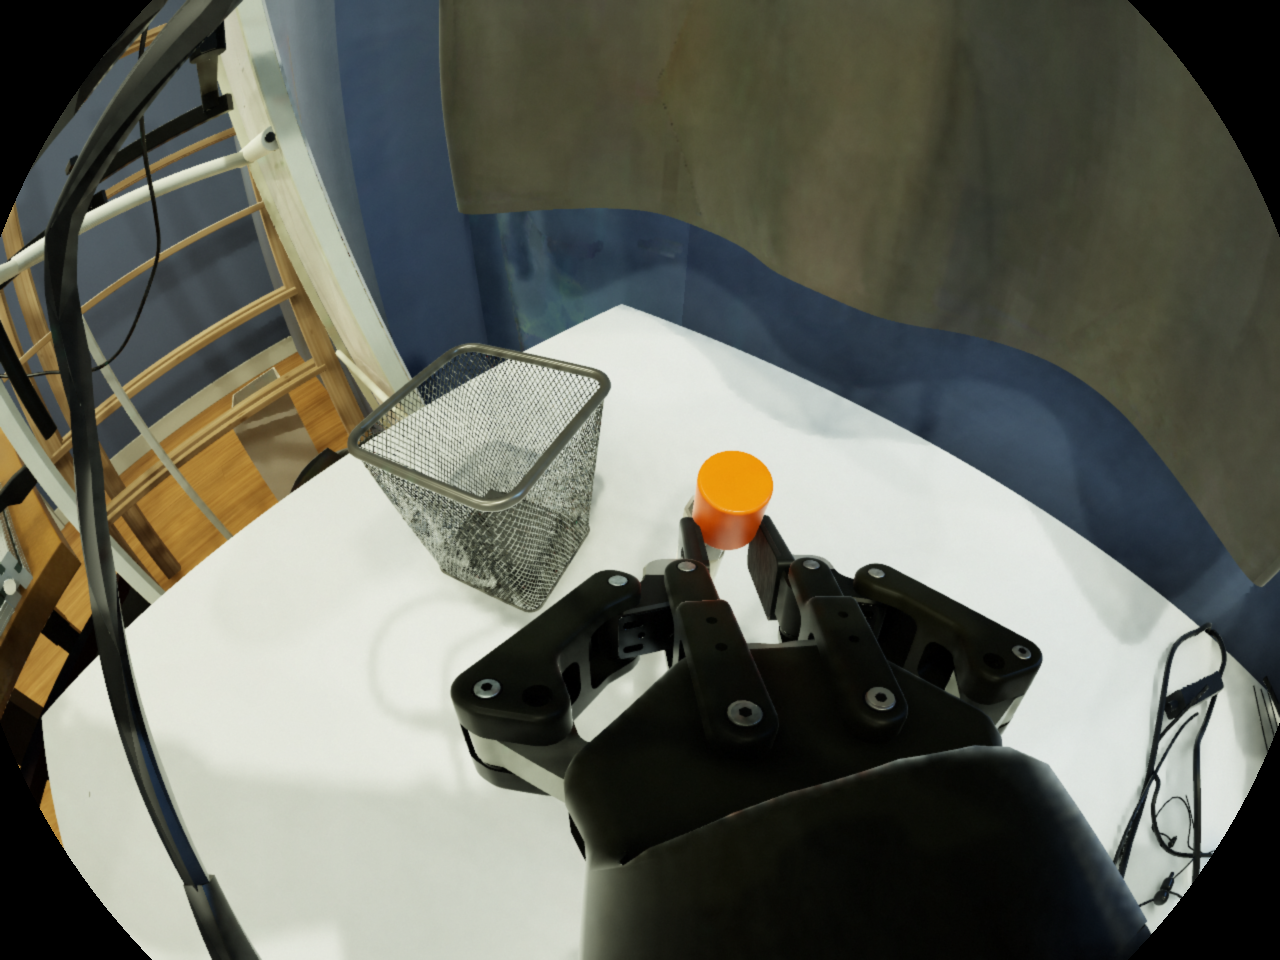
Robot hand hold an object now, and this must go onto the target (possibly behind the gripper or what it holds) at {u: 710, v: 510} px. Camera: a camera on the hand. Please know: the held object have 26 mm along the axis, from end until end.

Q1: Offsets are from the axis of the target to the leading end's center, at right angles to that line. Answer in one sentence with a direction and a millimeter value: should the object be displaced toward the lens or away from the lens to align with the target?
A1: It should be displaced 6.3 mm away from the lens.
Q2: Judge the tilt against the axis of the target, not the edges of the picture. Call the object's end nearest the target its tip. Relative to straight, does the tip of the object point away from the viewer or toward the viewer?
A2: away
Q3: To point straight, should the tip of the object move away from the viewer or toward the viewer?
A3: toward
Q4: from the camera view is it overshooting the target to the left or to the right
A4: to the right
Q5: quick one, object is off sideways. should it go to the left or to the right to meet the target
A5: to the left
